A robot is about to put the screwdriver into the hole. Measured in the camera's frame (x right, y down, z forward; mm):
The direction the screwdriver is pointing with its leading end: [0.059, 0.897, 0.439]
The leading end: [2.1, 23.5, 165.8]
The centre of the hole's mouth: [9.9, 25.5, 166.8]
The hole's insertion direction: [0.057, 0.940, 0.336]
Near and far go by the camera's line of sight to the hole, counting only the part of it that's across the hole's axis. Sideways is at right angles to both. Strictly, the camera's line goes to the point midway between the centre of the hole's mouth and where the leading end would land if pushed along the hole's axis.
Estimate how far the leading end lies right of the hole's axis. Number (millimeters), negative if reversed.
-7.7
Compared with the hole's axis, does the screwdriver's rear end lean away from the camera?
No
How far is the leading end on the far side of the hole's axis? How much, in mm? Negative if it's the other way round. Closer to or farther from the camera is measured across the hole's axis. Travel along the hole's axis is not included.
-0.3
